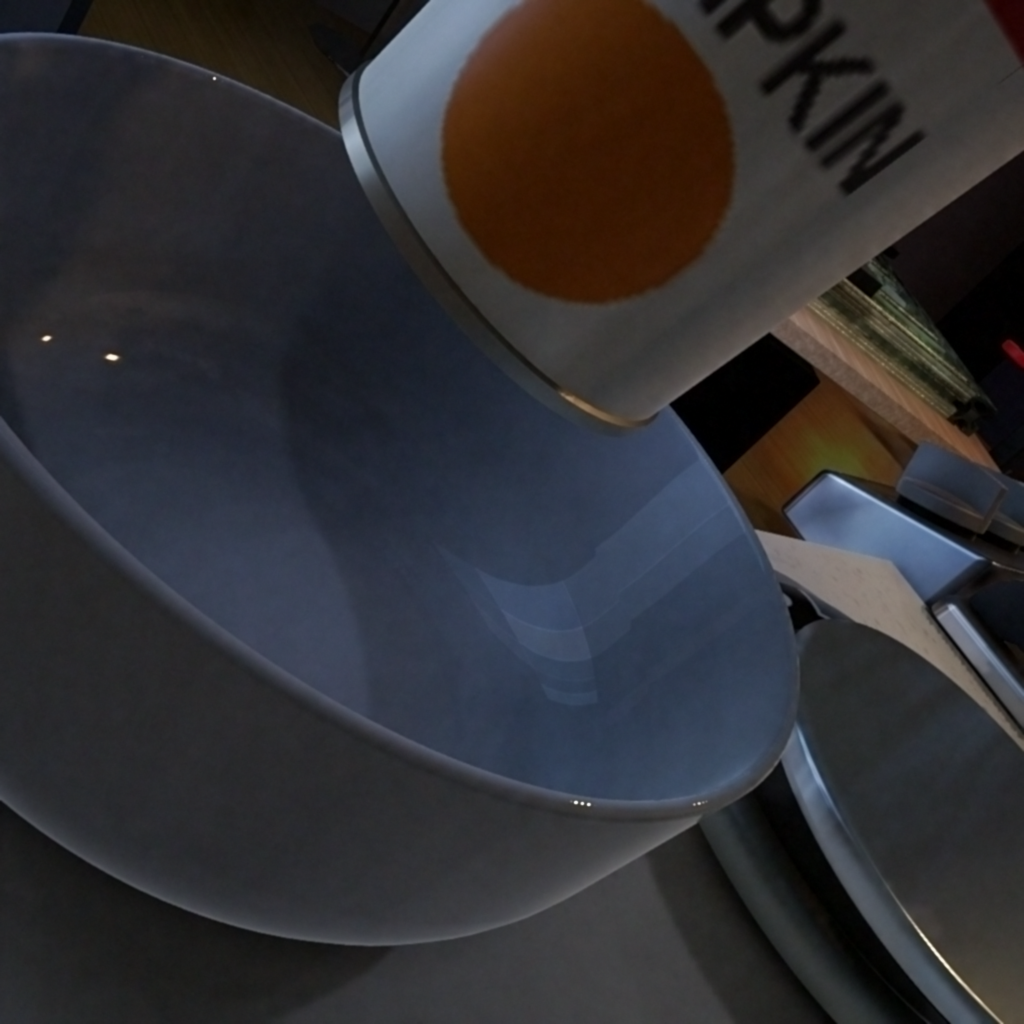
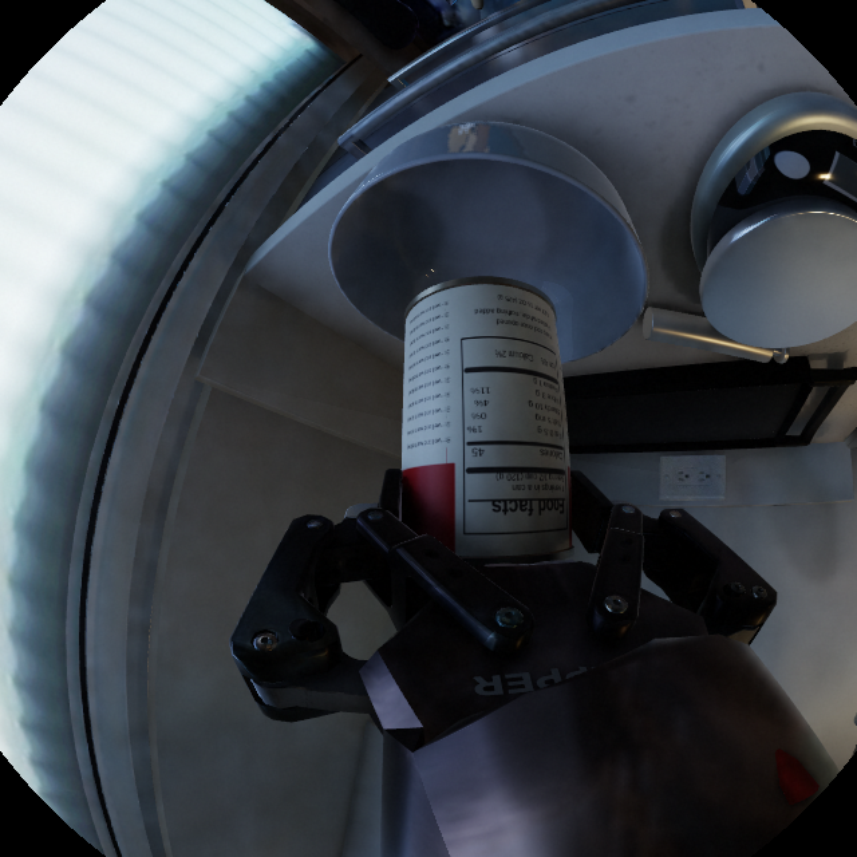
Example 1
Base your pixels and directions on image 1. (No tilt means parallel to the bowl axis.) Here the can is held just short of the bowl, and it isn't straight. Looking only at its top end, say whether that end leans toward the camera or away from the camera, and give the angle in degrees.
Toward the camera, 3°
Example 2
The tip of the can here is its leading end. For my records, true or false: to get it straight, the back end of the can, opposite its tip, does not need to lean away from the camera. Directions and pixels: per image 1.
False
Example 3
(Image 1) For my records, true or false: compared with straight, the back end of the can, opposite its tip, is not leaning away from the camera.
True
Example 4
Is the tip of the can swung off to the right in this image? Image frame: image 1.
No.
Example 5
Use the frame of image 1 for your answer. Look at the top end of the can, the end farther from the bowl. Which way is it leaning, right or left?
Right
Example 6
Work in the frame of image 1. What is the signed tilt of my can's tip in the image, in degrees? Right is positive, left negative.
-10°
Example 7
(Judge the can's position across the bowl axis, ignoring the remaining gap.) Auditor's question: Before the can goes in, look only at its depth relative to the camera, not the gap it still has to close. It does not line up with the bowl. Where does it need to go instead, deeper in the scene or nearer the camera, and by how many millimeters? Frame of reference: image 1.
Nearer the camera, 7.3 mm
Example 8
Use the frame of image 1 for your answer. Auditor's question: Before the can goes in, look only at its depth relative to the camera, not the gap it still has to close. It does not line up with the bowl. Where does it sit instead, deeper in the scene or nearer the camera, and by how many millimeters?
Deeper in the scene, 7.3 mm
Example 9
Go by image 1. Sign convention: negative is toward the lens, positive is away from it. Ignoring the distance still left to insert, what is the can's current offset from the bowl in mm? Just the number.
7.3
